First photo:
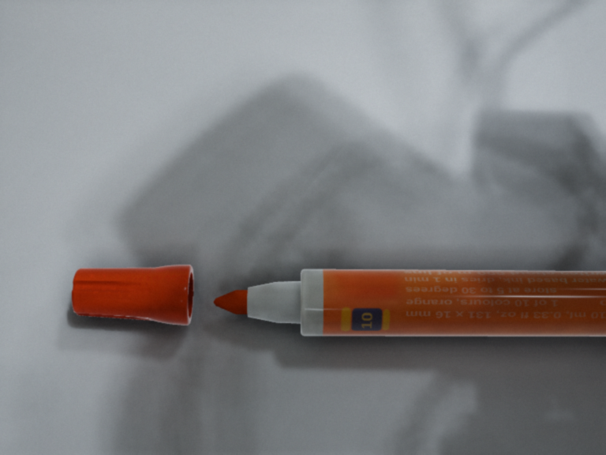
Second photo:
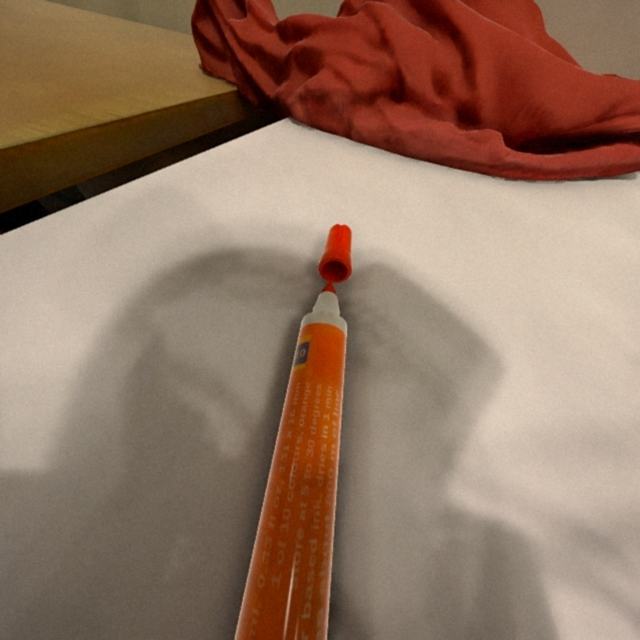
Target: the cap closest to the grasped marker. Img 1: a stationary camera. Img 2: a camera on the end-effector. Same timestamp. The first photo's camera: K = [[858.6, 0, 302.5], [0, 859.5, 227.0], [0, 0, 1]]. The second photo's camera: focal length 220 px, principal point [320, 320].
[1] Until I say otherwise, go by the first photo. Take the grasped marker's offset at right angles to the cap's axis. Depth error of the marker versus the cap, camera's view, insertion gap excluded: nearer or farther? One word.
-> farther

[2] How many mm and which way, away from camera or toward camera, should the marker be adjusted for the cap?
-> 1.1 mm toward the camera.

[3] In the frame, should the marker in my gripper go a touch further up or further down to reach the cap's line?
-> up

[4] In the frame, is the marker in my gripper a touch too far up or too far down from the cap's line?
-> down
